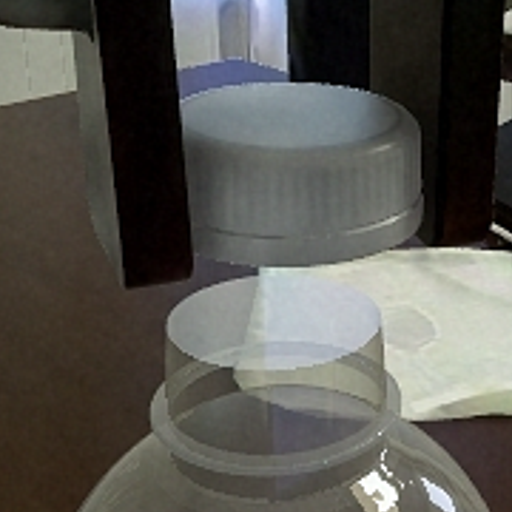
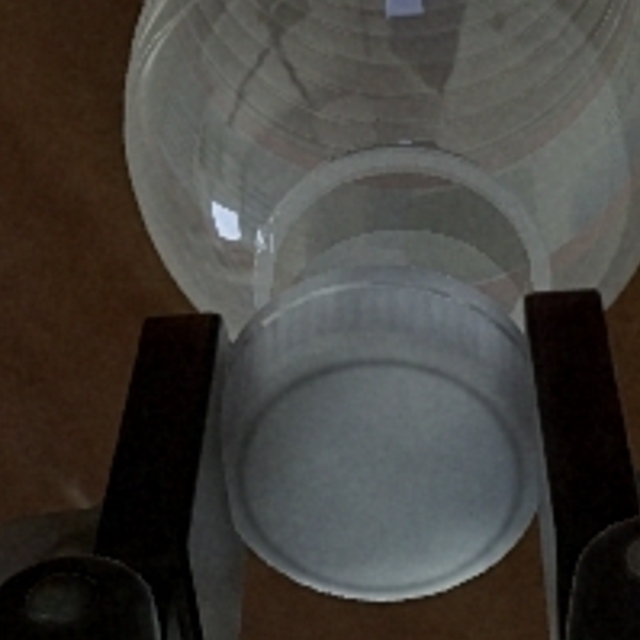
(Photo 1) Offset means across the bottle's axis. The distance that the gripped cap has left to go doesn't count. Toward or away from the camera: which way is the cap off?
Toward the camera
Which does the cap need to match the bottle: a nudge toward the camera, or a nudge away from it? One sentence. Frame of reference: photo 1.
It needs a nudge away from the camera.
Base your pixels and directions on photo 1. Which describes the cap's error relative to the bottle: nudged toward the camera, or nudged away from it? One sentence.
It's nudged toward the camera.
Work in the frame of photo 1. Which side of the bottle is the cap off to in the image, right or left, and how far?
Right, 2.1 mm
